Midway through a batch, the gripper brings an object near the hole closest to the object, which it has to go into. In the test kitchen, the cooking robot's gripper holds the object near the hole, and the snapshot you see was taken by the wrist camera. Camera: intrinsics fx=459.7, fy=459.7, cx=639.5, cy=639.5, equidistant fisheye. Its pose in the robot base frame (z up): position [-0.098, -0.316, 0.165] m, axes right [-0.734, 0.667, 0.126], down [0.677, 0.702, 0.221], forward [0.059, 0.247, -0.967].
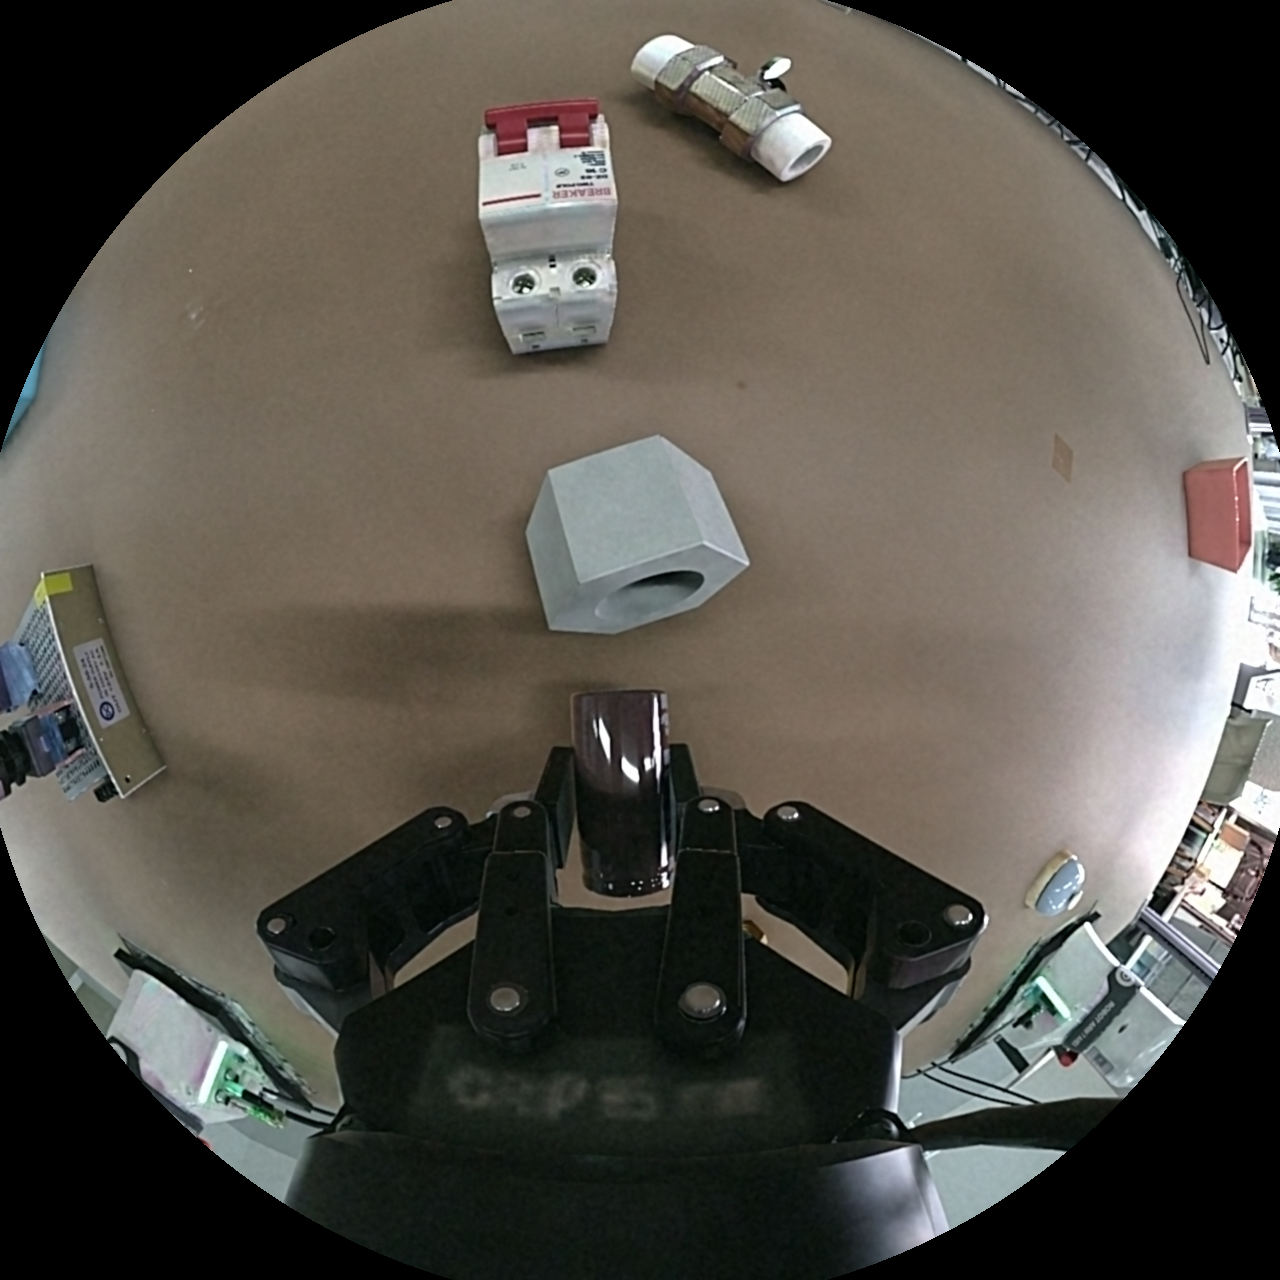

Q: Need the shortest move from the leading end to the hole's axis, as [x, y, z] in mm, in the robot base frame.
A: [-18.9, -2.2, 19.8]
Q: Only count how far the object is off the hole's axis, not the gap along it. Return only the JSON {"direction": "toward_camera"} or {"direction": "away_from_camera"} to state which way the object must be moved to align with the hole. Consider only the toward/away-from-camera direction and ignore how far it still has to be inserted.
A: {"direction": "toward_camera"}
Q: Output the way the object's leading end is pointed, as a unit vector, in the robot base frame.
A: [-0.62, -0.69, -0.38]
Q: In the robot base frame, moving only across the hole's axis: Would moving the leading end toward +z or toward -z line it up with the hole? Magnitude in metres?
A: +z, 0.020 m
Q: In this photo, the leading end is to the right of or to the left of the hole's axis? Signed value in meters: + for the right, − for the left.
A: -0.017
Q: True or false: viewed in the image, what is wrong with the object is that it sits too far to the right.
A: False
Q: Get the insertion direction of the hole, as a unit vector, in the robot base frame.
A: [-0.40, -0.79, -0.47]
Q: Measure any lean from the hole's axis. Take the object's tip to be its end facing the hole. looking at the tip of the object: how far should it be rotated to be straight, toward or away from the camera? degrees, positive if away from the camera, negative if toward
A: +4°
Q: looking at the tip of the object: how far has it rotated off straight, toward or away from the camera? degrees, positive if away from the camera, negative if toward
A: -4°
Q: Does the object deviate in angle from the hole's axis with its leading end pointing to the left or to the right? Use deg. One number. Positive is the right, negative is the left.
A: 14
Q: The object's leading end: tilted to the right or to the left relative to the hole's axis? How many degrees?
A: Right, 14°
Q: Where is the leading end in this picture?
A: [618, 692]
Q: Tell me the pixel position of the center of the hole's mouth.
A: [650, 597]
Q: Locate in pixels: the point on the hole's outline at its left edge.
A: [595, 614]
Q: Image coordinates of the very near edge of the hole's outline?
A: [648, 576]
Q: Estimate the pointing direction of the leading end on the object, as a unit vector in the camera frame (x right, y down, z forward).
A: [-0.05, -0.99, 0.16]
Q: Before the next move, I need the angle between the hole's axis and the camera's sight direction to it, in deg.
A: 72°
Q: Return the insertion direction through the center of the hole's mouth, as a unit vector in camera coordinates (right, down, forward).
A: [-0.30, -0.93, 0.23]
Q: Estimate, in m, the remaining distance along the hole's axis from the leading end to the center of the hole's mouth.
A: 0.019 m
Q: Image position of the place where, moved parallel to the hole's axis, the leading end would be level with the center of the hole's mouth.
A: [601, 634]
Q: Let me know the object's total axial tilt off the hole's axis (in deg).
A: 15°
